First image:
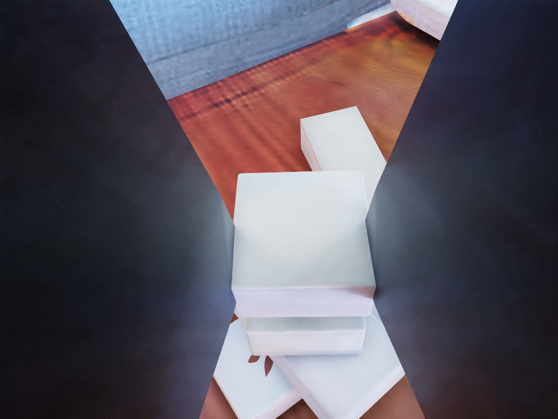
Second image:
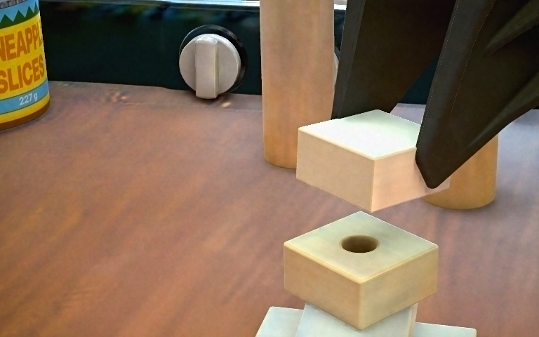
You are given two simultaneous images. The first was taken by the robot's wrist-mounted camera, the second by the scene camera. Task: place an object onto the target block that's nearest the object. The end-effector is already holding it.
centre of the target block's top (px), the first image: [303, 280]
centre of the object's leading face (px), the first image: [302, 258]
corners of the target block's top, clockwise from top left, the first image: [249, 238], [353, 234], [367, 331], [244, 334]
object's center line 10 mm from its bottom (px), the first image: [301, 235]
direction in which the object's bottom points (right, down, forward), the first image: [0.06, 0.59, 0.80]
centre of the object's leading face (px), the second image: [372, 183]
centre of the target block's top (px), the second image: [360, 243]
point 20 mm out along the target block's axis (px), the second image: [361, 175]
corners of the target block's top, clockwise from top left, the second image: [281, 242], [360, 209], [441, 244], [361, 282]
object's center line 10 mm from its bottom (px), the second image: [374, 148]
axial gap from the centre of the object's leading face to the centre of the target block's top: 16.5 mm
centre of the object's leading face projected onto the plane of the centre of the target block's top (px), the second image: [371, 239]
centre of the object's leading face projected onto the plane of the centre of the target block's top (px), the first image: [303, 293]

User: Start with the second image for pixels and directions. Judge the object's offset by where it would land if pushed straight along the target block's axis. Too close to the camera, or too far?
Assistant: Too far.

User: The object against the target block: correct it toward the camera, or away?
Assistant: toward the camera

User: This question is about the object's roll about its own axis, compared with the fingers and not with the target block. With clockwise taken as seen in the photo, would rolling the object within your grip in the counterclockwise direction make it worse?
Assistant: No

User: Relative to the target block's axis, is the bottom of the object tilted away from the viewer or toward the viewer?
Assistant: toward

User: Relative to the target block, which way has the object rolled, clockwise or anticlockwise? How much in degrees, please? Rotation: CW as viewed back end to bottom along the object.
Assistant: clockwise, 1 degree
